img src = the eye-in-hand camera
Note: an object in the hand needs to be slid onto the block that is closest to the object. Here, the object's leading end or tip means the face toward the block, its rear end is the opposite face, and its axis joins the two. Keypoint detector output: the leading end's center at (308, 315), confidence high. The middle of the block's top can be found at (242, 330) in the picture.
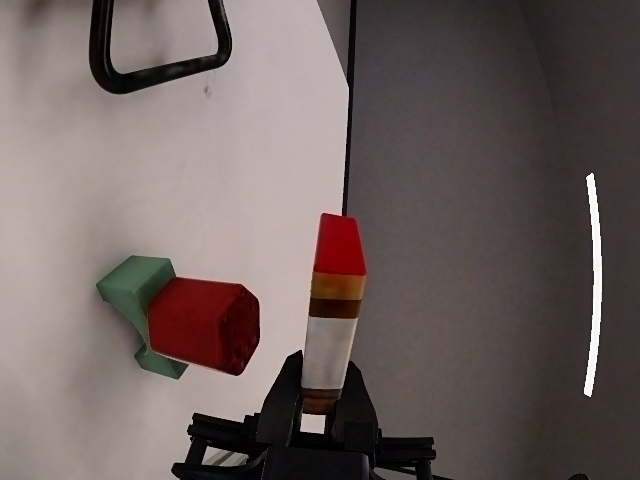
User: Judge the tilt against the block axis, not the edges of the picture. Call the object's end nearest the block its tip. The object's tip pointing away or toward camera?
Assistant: toward
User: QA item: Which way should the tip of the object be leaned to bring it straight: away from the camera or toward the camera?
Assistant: The tip should be leaned 16° away from the camera.
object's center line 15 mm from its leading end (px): (343, 319)
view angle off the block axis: 62°
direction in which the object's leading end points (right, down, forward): [-0.99, -0.11, 0.00]
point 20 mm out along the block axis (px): (283, 337)
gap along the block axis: 30 mm
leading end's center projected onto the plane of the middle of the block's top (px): (244, 307)
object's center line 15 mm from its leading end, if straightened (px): (343, 318)
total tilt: 16°
